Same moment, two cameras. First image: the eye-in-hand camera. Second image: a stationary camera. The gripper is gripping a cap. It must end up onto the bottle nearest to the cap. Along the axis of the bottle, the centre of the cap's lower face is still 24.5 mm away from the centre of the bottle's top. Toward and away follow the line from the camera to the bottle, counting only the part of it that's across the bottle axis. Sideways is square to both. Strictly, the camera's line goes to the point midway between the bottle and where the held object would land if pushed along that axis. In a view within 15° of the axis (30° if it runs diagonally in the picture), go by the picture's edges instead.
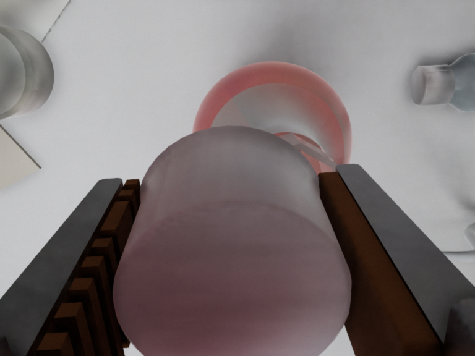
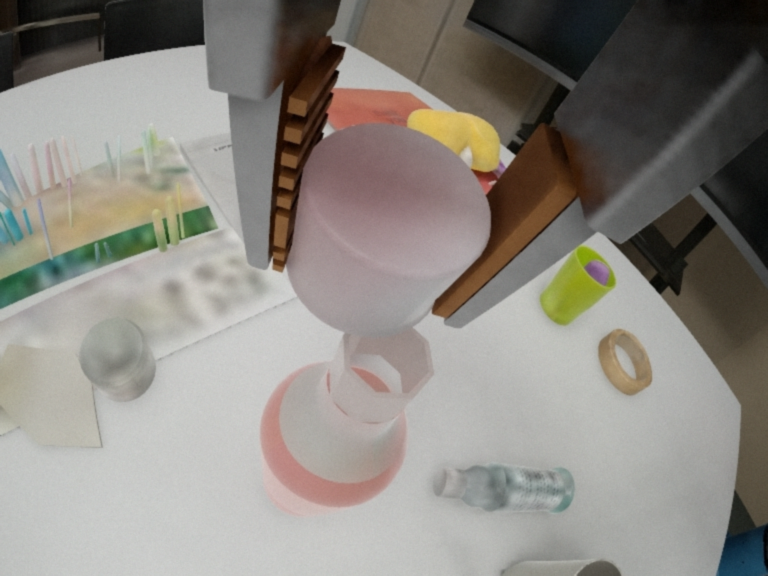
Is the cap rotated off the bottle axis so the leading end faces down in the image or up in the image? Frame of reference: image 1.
Up

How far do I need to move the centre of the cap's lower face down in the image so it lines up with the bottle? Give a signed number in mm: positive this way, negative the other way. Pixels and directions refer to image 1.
3.6

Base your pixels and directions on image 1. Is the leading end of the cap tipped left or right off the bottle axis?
Left

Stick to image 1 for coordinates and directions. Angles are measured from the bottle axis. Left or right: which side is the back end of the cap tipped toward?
Right

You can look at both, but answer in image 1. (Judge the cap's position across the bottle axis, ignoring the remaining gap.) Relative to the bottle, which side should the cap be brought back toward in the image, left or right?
Right

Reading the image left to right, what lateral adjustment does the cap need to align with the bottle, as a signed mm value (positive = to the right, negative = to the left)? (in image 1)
+13.4 mm
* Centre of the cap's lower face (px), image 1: [231, 214]
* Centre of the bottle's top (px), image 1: [292, 196]
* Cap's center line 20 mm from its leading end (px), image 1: [233, 295]
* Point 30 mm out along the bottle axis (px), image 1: [315, 246]
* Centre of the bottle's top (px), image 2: [389, 354]
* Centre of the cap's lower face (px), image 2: [367, 259]
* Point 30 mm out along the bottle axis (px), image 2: [441, 277]
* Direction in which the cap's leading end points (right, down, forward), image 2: [-0.28, 0.42, 0.86]
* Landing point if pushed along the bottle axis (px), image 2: [340, 325]
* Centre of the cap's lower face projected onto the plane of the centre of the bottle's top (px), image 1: [233, 180]

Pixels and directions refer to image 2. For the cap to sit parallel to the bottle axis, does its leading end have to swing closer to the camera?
Yes

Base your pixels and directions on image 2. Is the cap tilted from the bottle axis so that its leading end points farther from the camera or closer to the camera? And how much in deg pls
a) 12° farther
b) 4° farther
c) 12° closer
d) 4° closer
a

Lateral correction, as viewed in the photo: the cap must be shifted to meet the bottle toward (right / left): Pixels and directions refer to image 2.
Right

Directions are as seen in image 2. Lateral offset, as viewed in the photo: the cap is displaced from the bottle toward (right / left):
Left
